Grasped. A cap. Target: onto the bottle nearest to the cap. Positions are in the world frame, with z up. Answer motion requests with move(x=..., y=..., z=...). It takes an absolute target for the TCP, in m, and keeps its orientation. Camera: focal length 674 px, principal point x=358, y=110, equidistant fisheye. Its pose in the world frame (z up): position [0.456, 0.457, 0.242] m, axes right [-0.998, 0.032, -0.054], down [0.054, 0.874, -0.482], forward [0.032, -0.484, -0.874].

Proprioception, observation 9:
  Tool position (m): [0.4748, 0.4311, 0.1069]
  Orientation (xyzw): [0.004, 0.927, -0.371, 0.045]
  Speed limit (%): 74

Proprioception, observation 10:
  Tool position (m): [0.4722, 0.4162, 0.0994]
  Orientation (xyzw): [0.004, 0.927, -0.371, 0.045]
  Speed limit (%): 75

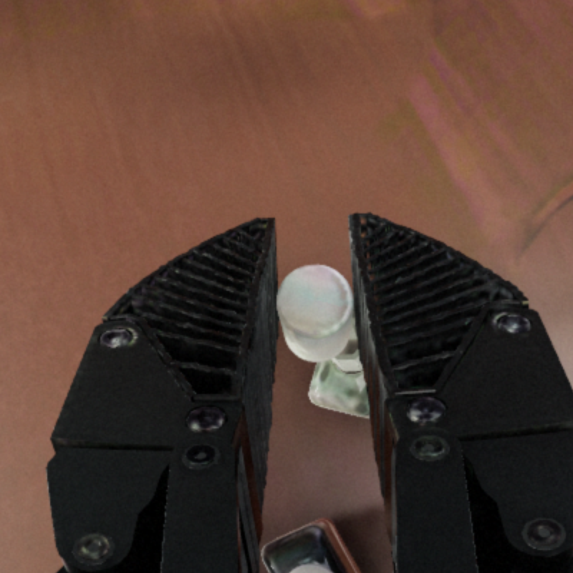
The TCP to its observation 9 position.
move(x=0.4748, y=0.4311, z=0.1069)
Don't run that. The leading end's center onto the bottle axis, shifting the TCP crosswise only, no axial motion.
move(x=0.4662, y=0.4163, z=0.0994)
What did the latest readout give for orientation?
[0.004, 0.927, -0.371, 0.045]
